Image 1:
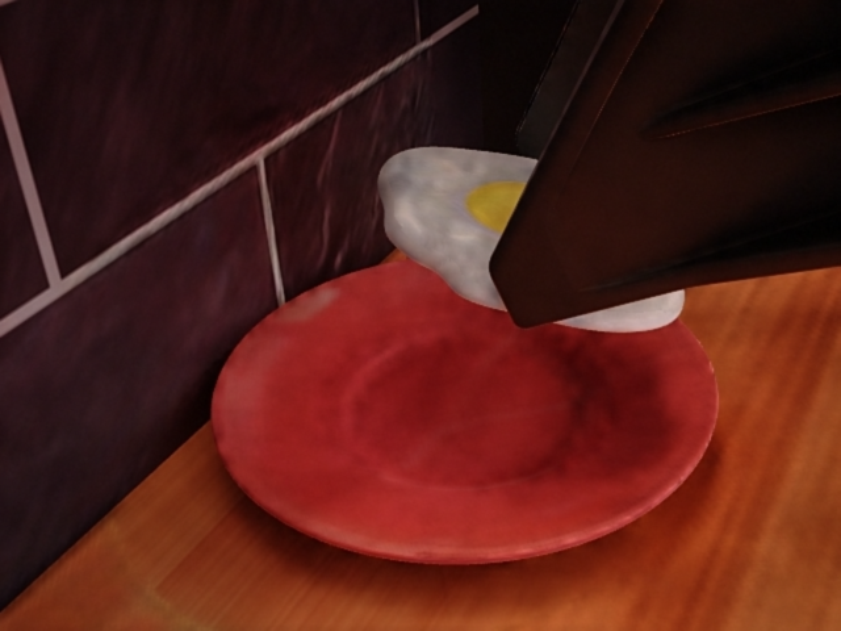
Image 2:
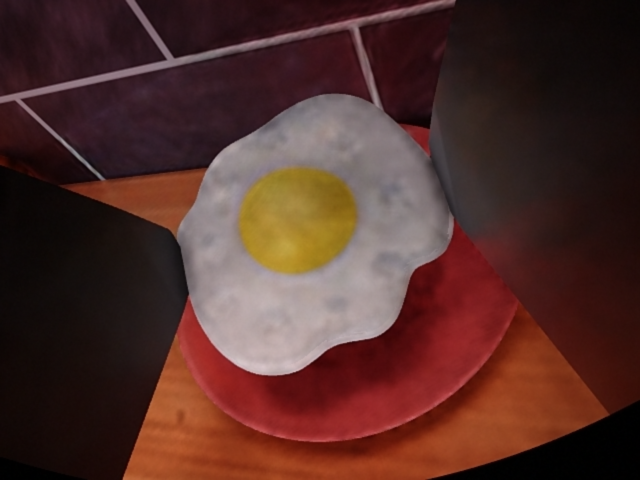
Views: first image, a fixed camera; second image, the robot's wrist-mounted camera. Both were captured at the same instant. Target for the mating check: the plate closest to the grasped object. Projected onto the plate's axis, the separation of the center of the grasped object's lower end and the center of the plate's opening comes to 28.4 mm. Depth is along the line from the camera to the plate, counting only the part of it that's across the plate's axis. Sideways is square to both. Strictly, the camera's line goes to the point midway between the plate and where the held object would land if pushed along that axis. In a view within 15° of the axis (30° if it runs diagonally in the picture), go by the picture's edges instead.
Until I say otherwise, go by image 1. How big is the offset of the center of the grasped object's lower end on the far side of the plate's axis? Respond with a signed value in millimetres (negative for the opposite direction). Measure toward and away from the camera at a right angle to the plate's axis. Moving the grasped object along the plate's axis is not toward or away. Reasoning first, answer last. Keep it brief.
Image 1: lower end at [522, 244], plate at [464, 373]
Image 2: lower end at [306, 228], plate at [337, 254]
Let g be the gap along the axis, d the offset away from image 1's camera, and s the offset to the right in image 1
s ≈ 11.3 mm
In image 1 it looks 22.1 mm out along the axis: 0.82 g + 0.58 d - 0.02 s = 22.1
In image 2 it looks -2.8 mm across the axis (right is positive): 0.99 d - 0.13 s = -2.8
Solving: g = 28.2 mm, d = -1.3 mm
=> -1.3

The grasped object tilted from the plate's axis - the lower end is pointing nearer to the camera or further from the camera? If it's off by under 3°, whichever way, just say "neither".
neither

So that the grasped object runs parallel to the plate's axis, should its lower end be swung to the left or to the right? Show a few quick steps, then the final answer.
Lower end at [522, 244]
10 mm back along its center line: [537, 194]
If it were straight, that would be at [521, 193]
The difference has a component of 16.8 px to the right
At about 5.86 px/mm, that's 16.8 / 5.86 = 2.9 mm
Its tail end leans asin(2.9 / 10) = 17° that way, so its lower end points to the left
=> right

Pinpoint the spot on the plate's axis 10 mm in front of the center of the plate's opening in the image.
[462, 330]

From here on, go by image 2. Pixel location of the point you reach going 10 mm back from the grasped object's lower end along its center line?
[294, 210]

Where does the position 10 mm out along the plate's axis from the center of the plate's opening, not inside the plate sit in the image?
[325, 233]

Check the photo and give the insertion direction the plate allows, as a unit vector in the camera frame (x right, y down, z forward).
[0.33, 0.53, 0.78]

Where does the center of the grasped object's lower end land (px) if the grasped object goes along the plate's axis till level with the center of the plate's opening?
[345, 289]

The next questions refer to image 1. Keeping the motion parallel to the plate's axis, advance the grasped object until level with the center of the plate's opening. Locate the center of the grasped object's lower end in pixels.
[524, 376]
